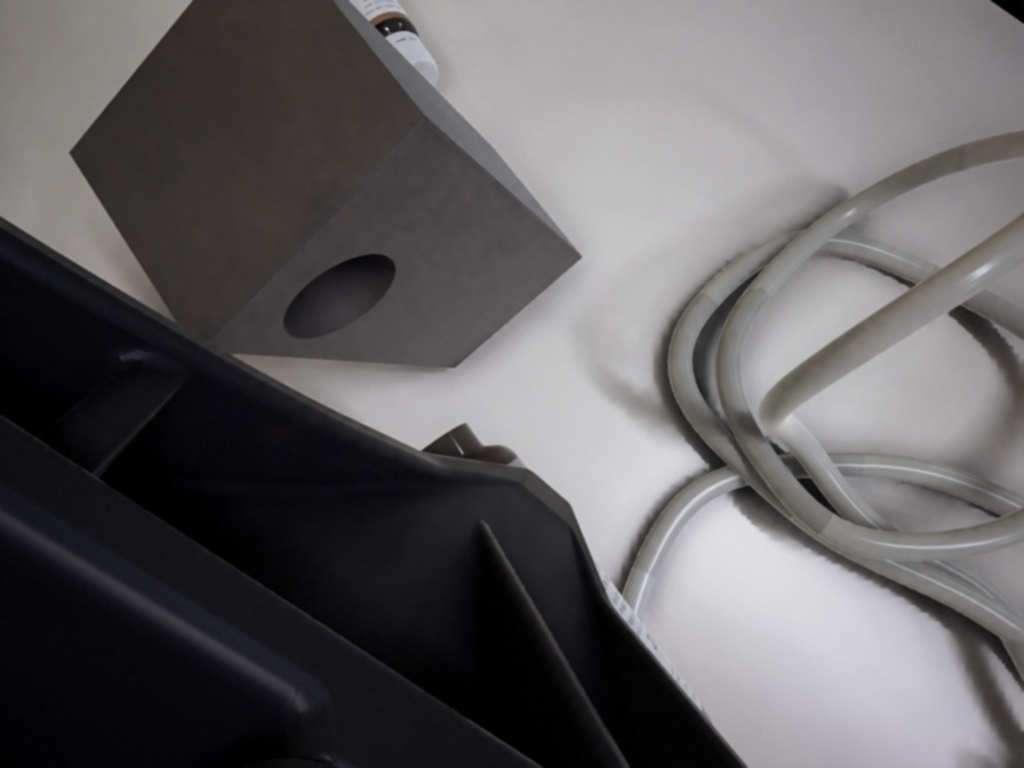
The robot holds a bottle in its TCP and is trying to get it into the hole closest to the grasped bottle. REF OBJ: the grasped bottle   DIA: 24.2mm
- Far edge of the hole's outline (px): (356, 319)
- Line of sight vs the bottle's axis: 84°
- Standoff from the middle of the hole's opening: 35.6 mm
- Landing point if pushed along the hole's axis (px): (328, 302)
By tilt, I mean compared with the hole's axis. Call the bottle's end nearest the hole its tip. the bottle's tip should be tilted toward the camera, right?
no
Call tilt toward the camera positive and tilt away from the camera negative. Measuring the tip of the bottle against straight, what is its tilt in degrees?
+5°
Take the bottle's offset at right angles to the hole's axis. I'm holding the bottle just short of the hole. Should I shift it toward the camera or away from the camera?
I should shift it away from the camera.
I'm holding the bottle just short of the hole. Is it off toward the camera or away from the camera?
It's off toward the camera.
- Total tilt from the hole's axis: 5°
